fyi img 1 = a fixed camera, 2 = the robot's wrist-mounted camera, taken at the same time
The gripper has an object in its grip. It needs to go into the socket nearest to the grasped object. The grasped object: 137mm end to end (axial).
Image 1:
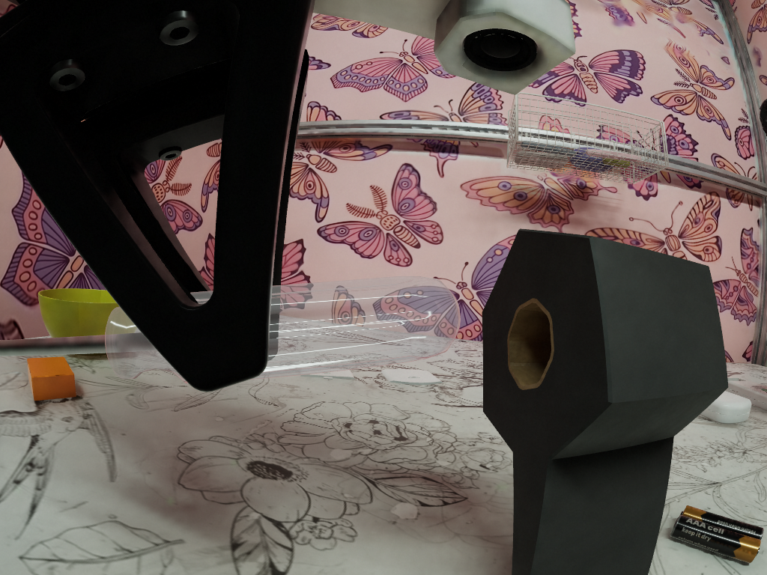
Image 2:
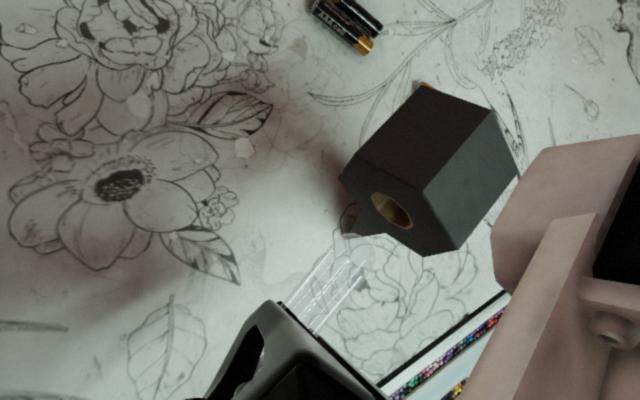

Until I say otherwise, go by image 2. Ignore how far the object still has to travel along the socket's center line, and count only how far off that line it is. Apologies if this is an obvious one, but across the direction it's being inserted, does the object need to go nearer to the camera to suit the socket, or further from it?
further

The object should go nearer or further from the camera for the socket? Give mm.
Further, 6.3 mm.

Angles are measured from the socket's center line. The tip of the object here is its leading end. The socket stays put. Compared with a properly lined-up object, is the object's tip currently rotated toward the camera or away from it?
The tip is rotated 12° toward the camera.

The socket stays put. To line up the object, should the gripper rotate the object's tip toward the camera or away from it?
Rotate the tip 12° away from the camera.
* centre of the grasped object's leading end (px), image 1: (454, 313)
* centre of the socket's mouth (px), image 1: (528, 344)
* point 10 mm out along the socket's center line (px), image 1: (490, 342)
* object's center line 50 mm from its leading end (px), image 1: (222, 336)
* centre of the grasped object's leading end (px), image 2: (366, 239)
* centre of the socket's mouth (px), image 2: (391, 211)
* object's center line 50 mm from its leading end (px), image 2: (281, 340)
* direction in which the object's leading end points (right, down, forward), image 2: [0.65, -0.75, 0.08]
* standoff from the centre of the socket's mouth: 18.5 mm
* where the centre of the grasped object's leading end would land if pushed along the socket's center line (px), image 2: (395, 206)
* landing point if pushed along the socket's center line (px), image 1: (525, 319)

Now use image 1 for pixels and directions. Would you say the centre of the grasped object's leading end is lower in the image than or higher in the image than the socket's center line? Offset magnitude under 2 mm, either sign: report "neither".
higher

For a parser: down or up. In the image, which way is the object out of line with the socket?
up
